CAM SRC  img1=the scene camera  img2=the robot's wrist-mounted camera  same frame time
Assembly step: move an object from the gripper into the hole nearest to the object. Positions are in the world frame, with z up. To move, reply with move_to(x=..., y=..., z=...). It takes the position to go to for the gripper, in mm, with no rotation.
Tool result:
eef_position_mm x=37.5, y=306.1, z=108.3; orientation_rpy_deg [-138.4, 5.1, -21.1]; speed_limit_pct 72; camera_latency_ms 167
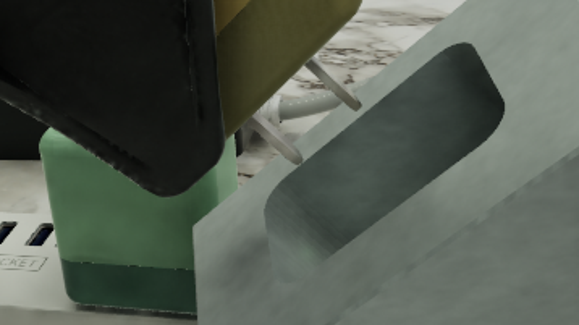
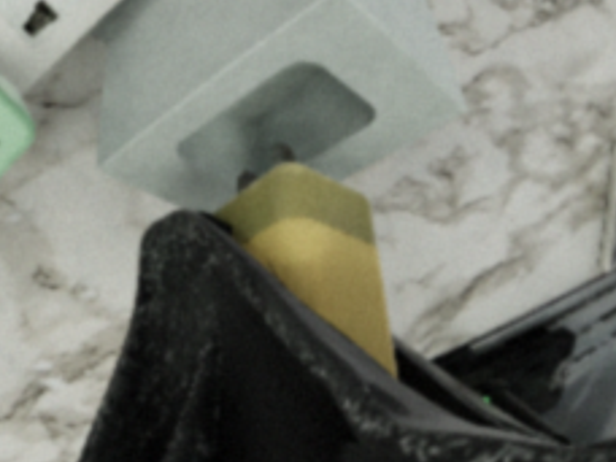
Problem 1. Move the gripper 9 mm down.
move_to(x=37.5, y=306.1, z=99.3)
